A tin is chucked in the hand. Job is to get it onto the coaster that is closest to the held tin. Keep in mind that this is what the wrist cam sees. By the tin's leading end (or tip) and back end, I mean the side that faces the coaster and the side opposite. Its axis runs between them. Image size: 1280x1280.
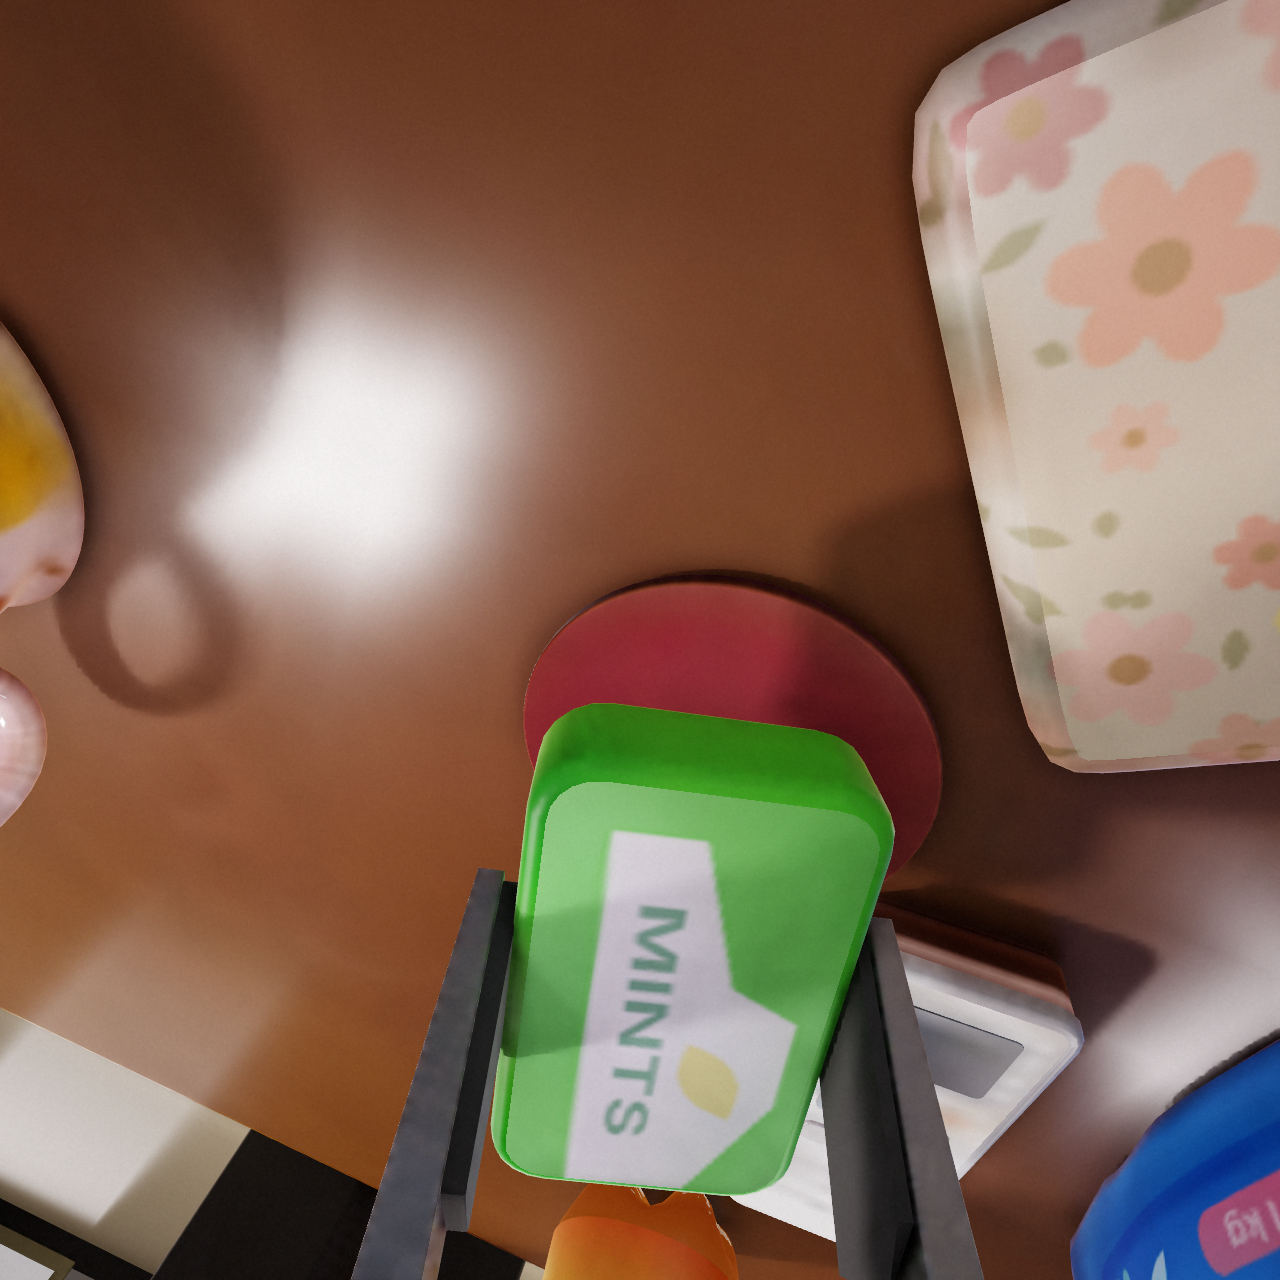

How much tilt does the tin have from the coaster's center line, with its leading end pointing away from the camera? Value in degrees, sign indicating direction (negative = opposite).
14
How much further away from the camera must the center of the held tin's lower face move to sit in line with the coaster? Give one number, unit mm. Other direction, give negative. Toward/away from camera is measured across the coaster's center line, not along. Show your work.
Leading end at x=670, y=921, coaster at x=717, y=769
Gap along the axis ≈ 41.2 mm
Pushed straight on, it lands at x=716, y=769
Its miss has a component of 0.5 px further from the camera
Scale that way ≈ 3.38 px/mm
Offset = 0.5 / 3.38 = 0.1 mm
So: -0.1
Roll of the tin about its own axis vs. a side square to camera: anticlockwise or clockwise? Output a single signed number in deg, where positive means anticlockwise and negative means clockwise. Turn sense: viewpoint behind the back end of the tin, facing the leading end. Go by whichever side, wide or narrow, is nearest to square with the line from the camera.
-12
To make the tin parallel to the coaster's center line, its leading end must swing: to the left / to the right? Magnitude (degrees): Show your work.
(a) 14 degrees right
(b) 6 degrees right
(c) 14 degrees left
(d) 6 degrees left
Leading end at x=670, y=921
20 mm back along its center line: x=675, y=1013
If it were straight, that would be at x=638, y=1025
The difference has a component of 31.5 px to the right
At about 6.55 px/mm, that's 31.5 / 6.55 = 4.8 mm
Its back end leans asin(4.8 / 20) = 14° that way, so its leading end points to the left
So: a
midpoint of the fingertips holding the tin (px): x=675, y=934
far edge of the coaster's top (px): x=678, y=900
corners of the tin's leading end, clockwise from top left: x=551, y=690, x=872, y=733, x=763, y=1101, x=505, y=1075
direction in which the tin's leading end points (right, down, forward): [0.00, -0.38, 0.93]
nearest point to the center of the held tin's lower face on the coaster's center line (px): x=672, y=921
